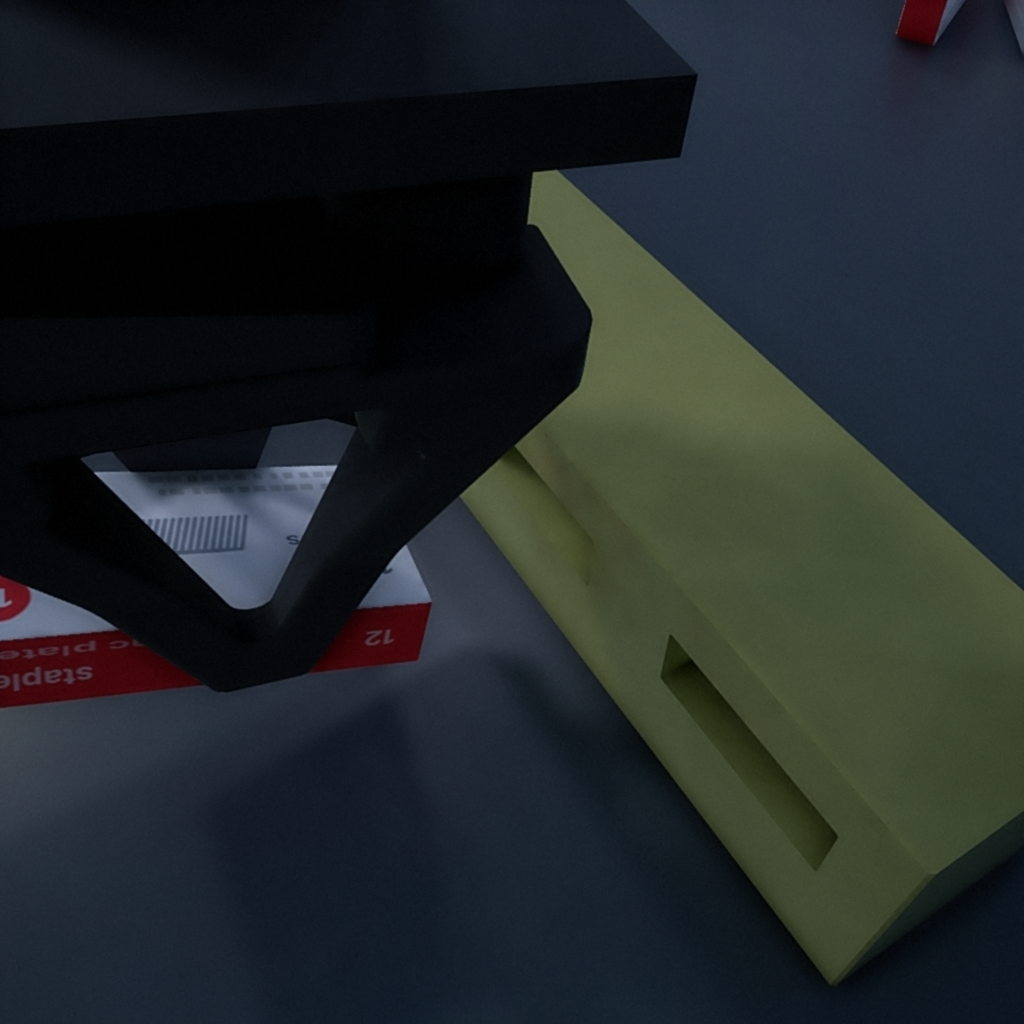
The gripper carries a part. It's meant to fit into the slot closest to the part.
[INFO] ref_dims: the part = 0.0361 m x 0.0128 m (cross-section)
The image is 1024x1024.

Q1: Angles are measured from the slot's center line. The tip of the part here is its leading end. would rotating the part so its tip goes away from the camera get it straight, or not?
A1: no
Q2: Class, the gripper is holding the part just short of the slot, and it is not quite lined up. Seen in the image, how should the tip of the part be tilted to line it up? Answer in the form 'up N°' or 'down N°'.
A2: up 21°
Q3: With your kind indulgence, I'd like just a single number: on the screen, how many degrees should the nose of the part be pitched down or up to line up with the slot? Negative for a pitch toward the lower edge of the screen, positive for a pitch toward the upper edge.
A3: +21°
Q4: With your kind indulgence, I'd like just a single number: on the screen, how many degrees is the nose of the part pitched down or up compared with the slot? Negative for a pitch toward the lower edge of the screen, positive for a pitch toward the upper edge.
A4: -21°
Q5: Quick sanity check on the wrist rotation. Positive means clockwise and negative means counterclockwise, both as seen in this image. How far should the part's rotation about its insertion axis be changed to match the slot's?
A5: 8°
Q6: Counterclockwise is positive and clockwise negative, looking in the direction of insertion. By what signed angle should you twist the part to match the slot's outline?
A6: -8°
